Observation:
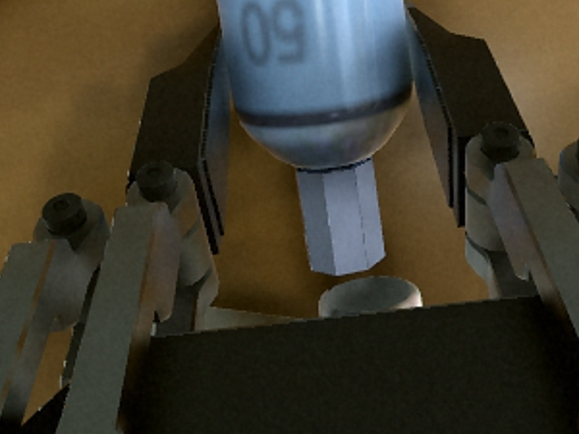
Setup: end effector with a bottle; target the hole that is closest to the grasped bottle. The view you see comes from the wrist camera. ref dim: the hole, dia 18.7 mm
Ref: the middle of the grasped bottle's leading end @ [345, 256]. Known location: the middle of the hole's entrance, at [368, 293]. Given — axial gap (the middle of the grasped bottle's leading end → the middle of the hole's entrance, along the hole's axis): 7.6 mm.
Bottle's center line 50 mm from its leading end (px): [315, 34]
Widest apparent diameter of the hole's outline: 87 px
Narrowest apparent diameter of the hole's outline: 34 px
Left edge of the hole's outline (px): [325, 298]
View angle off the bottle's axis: 66 deg
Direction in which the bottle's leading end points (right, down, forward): [0.14, 0.98, 0.13]
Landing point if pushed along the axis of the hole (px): [350, 290]
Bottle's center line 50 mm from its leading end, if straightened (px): [316, 32]
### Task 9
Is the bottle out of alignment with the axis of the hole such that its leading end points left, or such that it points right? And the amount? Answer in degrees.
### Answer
0 deg
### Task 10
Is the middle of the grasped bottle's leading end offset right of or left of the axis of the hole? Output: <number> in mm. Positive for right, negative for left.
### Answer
-4
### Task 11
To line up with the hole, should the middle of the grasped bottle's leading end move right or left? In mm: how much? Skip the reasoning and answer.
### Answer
Right, 4 mm
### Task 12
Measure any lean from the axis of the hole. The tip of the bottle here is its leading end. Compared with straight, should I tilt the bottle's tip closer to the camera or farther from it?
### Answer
Closer to the camera.
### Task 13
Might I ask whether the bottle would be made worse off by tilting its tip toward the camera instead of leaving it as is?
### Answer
No
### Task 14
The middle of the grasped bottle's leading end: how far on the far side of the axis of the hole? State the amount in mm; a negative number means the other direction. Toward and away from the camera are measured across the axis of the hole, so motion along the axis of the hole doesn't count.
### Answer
3
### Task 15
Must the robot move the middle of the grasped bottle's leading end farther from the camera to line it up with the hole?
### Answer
No
